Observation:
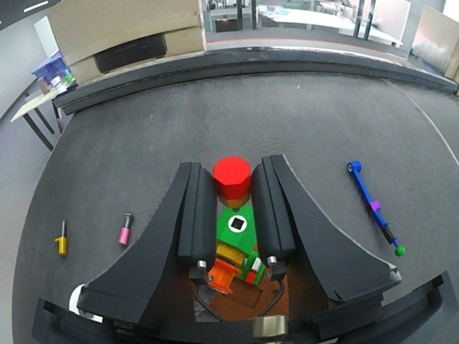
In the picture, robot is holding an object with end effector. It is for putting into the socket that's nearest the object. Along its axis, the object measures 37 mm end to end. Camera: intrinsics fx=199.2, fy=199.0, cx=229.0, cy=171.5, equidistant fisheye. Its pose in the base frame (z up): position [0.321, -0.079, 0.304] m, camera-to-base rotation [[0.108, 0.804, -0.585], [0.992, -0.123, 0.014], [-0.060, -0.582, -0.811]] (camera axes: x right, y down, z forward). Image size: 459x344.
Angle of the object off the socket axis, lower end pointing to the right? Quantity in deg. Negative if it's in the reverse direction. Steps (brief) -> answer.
Lower end at (236, 210)
30 mm back along its center line: (232, 179)
If it were straight, that would be at (233, 182)
The difference has a component of 1.1 px to the left
At about 2.17 px/mm, that's 1.1 / 2.17 = 0.5 mm
Its back end leans asin(0.5 / 30) = 1° that way, so its lower end points to the right
So: 1
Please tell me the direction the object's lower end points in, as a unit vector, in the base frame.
[0.06, 0.01, -1.00]
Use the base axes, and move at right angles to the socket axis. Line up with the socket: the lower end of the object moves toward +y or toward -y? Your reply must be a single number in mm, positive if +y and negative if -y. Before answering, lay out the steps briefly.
Move to the right ≈ 0.3 mm, along [0.06, 1.00, 0.00]
Move away from the viewer ≈ 0.8 mm, along [-1.00, 0.06, 0.00]
y: 0.3 × 1.0 + 0.8 × 0.06 = 0.3 mm
So: 0.3
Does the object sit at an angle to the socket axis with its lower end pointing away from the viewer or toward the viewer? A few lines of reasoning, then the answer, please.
If it were straight, the object would be seen about 25° from end-on
It's seen about 28° from end-on
Its back end leans 28 - 25 = 3° away from the viewer, so its lower end points toward the viewer
So: Toward
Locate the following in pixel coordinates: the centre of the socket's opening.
(237, 223)
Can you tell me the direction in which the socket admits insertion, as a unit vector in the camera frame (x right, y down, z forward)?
[0.06, 0.58, 0.81]
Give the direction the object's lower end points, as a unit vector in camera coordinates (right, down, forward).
[0.08, 0.63, 0.77]
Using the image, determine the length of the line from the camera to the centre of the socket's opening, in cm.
14.1 cm
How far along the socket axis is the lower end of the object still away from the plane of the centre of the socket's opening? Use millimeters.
24.9 mm
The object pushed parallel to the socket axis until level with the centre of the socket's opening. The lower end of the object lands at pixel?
(237, 224)
